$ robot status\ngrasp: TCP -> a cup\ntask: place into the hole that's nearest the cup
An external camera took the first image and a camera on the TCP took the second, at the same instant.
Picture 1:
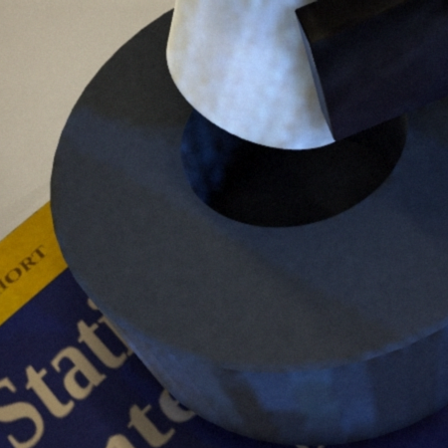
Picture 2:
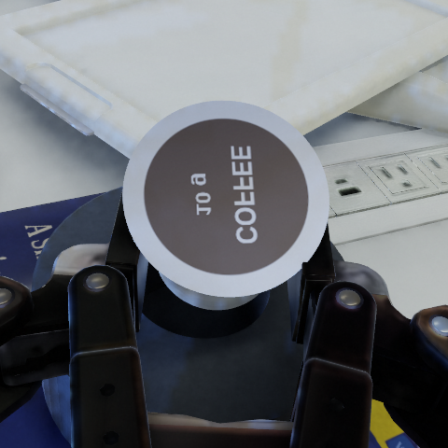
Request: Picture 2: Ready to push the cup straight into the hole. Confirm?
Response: No. Swing the cup's tail end 29° away from the viewer, pivoting on its bottom. Move the cup 3.6 mm to the left and 2.3 mm toward the viewer. Then slide it straight in.
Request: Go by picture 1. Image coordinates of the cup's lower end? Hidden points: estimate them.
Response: (265, 77)
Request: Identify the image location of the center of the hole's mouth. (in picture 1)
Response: (291, 131)
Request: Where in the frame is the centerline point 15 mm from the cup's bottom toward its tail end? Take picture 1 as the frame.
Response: (293, 8)
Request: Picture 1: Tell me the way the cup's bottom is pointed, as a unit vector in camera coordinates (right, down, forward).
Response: [-0.29, 0.54, 0.79]
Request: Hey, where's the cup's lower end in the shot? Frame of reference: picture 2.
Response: (216, 248)
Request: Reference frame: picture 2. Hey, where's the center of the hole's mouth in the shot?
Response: (199, 279)
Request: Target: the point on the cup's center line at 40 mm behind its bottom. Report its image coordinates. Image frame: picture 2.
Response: (224, 204)
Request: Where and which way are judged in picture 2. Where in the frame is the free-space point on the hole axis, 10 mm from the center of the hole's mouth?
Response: (202, 257)
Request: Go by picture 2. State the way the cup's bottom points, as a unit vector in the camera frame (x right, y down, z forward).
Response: [-0.05, 0.31, 0.95]
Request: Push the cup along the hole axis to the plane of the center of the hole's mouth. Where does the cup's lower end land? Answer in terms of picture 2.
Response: (211, 275)
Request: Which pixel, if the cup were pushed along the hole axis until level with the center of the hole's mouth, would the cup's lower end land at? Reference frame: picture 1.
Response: (276, 121)
